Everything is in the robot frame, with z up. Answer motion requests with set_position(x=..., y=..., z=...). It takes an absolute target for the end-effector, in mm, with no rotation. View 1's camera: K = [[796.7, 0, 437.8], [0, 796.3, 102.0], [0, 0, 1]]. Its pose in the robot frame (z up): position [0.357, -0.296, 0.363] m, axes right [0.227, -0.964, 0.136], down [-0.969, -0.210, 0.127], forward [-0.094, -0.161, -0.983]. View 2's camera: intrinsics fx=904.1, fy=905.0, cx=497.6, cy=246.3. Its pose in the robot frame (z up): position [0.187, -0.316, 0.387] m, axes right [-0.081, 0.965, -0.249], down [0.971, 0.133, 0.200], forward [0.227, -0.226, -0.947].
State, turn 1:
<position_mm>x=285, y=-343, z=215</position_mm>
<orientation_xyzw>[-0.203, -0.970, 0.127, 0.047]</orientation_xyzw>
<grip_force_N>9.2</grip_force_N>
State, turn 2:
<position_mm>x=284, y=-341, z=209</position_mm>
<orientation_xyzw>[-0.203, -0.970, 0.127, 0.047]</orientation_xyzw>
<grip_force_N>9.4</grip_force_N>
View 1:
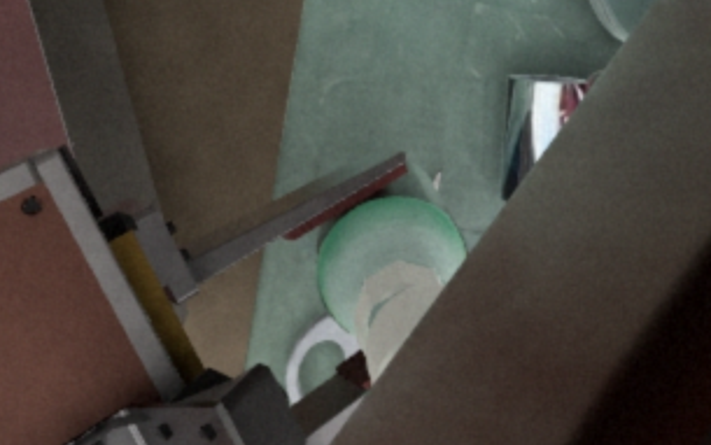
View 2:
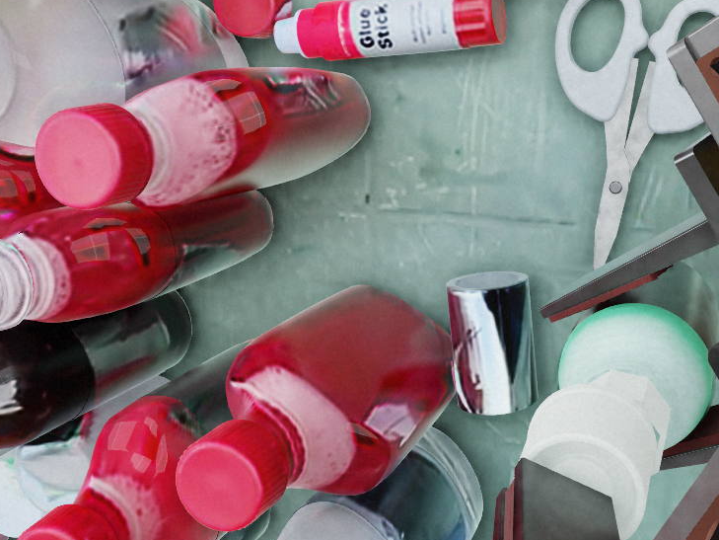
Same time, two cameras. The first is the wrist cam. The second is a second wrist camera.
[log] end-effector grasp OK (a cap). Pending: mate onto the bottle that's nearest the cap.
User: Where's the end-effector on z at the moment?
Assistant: 209 mm
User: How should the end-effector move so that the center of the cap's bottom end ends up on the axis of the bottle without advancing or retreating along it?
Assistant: set_position(x=285, y=-336, z=209)
